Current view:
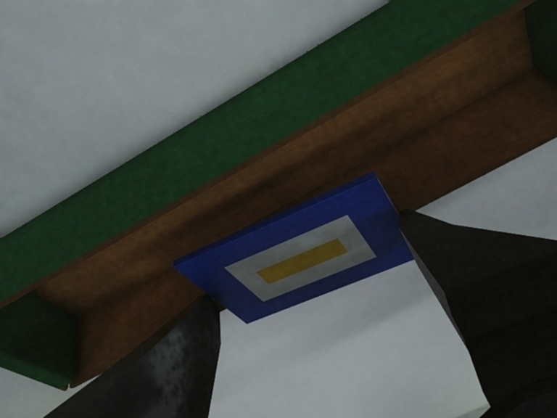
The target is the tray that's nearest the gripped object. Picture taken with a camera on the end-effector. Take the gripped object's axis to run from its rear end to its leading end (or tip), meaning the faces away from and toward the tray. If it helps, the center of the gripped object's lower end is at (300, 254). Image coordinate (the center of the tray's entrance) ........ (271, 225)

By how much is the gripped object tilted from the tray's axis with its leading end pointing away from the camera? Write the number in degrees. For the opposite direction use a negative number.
0

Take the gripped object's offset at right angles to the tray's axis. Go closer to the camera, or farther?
Closer.

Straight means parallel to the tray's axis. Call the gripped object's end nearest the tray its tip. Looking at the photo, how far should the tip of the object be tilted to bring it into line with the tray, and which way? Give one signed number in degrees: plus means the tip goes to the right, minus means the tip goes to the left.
-7°

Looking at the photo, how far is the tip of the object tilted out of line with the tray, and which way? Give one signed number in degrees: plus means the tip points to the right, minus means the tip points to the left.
7°

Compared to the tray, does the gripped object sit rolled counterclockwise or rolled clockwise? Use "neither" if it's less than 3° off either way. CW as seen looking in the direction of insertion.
neither

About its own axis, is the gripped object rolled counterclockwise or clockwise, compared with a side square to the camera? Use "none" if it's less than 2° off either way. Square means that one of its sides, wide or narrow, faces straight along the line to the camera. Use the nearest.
counterclockwise

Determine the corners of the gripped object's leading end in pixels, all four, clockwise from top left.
(172, 260), (373, 170), (419, 250), (246, 317)

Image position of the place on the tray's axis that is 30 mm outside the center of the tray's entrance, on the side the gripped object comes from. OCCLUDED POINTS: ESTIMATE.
(295, 299)

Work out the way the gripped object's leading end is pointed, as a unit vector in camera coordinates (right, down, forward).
[-0.11, -0.74, 0.67]

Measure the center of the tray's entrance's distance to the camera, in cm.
17.1 cm

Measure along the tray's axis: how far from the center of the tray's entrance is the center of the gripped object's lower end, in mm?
7.8 mm

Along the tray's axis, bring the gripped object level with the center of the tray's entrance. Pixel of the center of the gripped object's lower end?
(294, 237)

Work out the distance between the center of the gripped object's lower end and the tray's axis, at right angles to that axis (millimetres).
11.6 mm
